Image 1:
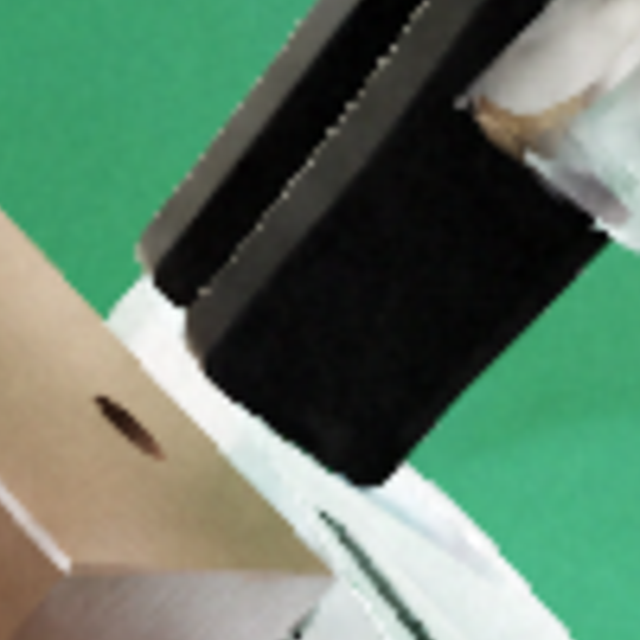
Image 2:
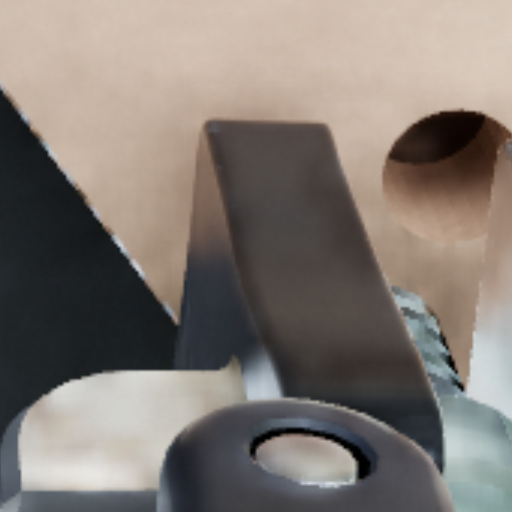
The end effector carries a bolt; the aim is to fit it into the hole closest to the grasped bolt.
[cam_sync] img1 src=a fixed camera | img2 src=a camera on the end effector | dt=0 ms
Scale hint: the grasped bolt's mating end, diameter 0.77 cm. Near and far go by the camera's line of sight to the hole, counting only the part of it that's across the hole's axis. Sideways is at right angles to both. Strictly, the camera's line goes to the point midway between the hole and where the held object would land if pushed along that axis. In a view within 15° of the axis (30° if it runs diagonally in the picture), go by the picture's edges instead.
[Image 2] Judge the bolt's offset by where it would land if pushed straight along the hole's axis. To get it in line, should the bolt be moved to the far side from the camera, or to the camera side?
To the camera side, 3.7 mm.

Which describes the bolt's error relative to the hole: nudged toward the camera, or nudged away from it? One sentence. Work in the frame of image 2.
It's nudged away from the camera.

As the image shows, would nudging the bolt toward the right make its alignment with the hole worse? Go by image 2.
No
